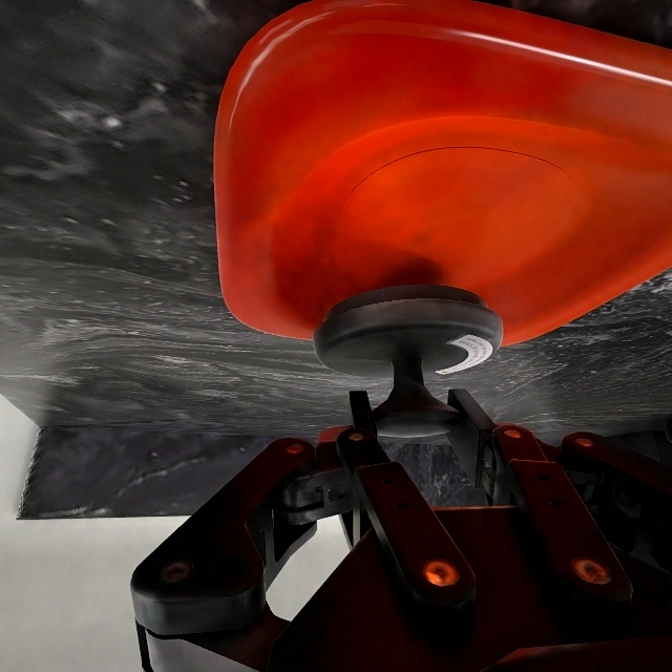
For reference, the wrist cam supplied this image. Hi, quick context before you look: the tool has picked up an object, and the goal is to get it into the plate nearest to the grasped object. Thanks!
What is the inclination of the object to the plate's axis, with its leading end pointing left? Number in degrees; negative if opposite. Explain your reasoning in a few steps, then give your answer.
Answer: Leading end at [403, 320]
30 mm back along its center line: [409, 392]
If it were straight, that would be at [409, 391]
The difference has a component of 0.2 px right
At about 2.6 px/mm, that's 0.2 / 2.6 = 0.1 mm
Its tail end leans asin(0.1 / 30) = 0° that way
Answer: 0

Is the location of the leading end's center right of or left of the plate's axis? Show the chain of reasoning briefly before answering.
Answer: Leading end at [403, 320], plate at [448, 273]
Gap along the axis ≈ 1.6 mm
Pushed straight in, it lands at [403, 317]
Its miss has a component of 48.6 px left
Scale that way ≈ 2.72 px/mm
Offset = 48.6 / 2.72 = 17.9 mm
Answer: Left

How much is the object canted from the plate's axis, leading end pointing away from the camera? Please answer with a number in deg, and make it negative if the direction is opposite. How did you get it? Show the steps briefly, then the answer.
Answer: Leading end at [403, 320]
30 mm back along its center line: [409, 392]
If it were straight, that would be at [409, 391]
The difference has a component of 0.6 px away from the camera
At about 0.63 px/mm, that's 0.6 / 0.63 = 1.0 mm
Its tail end leans asin(1.0 / 30) = 2° that way, so its leading end points toward the camera
Answer: -2

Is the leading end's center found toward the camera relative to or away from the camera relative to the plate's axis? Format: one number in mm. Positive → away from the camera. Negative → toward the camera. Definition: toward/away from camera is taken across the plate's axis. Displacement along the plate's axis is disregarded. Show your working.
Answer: Leading end at [403, 320], plate at [448, 273]
Gap along the axis ≈ 1.6 mm
Pushed straight in, it lands at [403, 317]
Its miss has a component of 38.2 px away from the camera
Scale that way ≈ 1.17 px/mm
Offset = 38.2 / 1.17 = 32.6 mm
Answer: 32.6

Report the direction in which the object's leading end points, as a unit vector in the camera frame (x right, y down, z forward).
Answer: [-0.02, -0.94, 0.34]

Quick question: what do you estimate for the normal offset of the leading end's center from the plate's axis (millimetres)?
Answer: 37.4 mm
